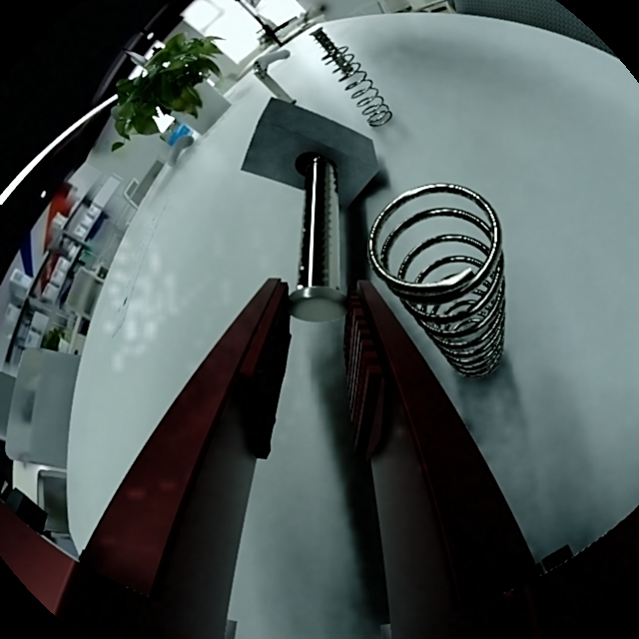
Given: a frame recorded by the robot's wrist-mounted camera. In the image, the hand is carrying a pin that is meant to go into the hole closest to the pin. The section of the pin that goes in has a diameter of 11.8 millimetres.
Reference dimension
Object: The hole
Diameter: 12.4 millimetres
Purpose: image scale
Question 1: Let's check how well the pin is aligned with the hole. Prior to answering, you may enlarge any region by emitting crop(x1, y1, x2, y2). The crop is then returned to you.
crop(260, 120, 390, 250)
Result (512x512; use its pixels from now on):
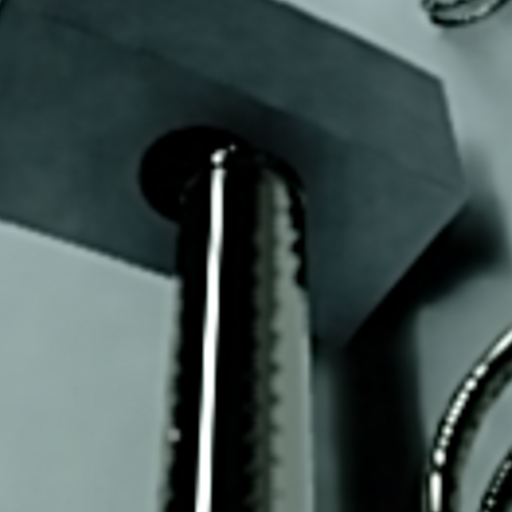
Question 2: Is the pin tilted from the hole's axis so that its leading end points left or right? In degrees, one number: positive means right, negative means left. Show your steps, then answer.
Leading end at (242, 193)
30 mm back along its center line: (235, 417)
If it were straight, that would be at (231, 406)
The difference has a component of 5.8 px right
At about 12.58 px/mm, that's 5.8 / 12.58 = 0.5 mm
Its tail end leans asin(0.5 / 30) = 1° that way, so its leading end points left
=> -1
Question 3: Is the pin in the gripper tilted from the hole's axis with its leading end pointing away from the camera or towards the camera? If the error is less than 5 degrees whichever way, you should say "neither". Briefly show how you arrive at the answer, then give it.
If it were straight, the pin would be seen about 34° from end-on
It's seen about 37° from end-on
Its tail end leans 37 - 34 = 3° away from the camera, so its leading end points towards the camera
=> neither
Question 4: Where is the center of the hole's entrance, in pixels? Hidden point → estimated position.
(200, 178)
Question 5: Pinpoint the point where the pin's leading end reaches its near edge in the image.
(247, 145)
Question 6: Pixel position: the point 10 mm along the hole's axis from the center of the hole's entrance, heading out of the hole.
(194, 236)
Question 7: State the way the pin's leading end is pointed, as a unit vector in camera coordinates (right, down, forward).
[0.02, -0.93, 0.37]
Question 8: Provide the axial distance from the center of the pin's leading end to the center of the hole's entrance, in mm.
2.5 mm
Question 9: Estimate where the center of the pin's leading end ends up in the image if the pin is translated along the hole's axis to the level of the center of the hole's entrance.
(243, 180)
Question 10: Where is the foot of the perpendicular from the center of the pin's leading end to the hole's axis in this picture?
(199, 192)
